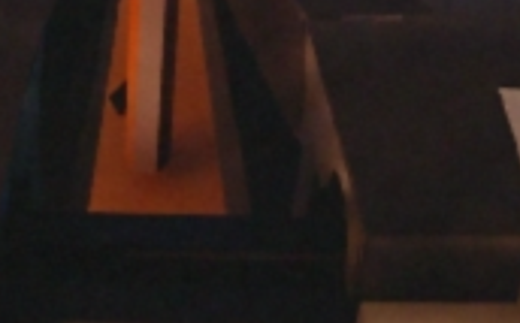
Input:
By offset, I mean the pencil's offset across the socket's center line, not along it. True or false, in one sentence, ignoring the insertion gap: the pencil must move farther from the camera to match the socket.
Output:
True, it must move farther from the camera.
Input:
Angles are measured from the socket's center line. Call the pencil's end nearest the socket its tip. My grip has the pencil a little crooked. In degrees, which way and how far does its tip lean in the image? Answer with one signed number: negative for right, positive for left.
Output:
9°
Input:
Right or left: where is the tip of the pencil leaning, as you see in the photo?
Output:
left
